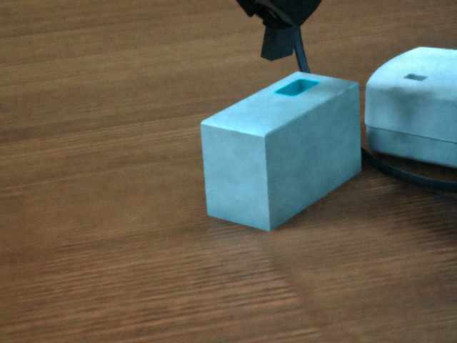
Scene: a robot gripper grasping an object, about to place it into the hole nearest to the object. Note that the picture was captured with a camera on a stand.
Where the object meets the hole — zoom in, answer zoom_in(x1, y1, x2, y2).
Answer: zoom_in(210, 10, 330, 130)
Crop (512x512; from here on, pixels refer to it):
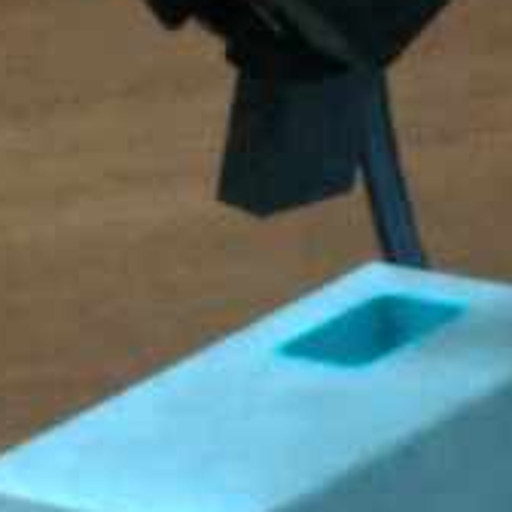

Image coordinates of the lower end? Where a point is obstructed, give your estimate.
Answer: (284, 194)

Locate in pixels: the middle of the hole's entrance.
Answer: (371, 330)

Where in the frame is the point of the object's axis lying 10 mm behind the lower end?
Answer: (307, 68)

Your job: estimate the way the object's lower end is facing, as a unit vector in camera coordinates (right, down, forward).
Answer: [-0.15, 0.90, 0.41]

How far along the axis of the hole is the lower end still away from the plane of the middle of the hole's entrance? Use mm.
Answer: 11.5 mm

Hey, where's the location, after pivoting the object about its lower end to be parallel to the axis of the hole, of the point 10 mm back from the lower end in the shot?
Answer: (278, 66)

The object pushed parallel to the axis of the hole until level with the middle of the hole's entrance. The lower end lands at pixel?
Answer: (292, 340)

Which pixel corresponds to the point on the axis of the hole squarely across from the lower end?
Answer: (364, 184)

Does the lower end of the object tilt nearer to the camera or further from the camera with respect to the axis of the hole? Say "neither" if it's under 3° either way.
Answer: neither

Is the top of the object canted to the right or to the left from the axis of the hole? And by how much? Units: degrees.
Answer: right, 13°

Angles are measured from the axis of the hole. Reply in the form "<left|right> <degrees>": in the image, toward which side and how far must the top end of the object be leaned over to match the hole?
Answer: left 13

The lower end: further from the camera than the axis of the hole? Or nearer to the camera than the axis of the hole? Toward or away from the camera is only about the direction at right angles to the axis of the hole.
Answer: nearer

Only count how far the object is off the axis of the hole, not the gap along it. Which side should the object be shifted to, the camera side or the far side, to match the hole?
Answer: The far side, 1.3 mm.

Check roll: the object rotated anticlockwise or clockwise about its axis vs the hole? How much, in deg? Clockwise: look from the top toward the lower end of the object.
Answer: clockwise, 2°

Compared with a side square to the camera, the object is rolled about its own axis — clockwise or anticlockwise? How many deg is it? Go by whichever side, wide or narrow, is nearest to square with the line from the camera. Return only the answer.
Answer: clockwise, 33°
